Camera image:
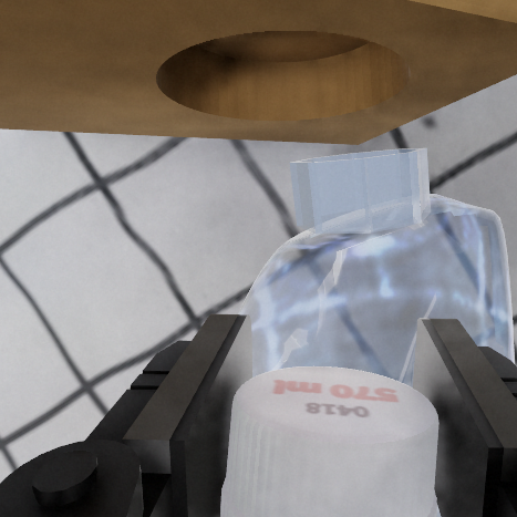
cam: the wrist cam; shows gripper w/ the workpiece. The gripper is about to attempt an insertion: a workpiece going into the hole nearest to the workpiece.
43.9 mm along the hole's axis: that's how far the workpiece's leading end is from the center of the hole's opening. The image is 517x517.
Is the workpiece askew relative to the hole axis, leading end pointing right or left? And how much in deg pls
right, 8°
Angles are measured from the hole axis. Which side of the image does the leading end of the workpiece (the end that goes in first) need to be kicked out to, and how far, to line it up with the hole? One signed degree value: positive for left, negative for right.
8°
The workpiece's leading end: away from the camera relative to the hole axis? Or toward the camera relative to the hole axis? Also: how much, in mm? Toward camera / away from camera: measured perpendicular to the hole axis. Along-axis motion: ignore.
away, 11.7 mm
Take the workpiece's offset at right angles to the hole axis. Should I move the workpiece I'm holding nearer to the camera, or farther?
I should move it nearer.
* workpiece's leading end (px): [336, 394]
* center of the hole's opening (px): [286, 87]
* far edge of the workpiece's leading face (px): [331, 364]
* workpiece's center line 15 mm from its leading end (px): [328, 493]
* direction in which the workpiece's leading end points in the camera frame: [0.08, -1.00, 0.03]
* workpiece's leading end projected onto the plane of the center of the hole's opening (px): [320, 111]
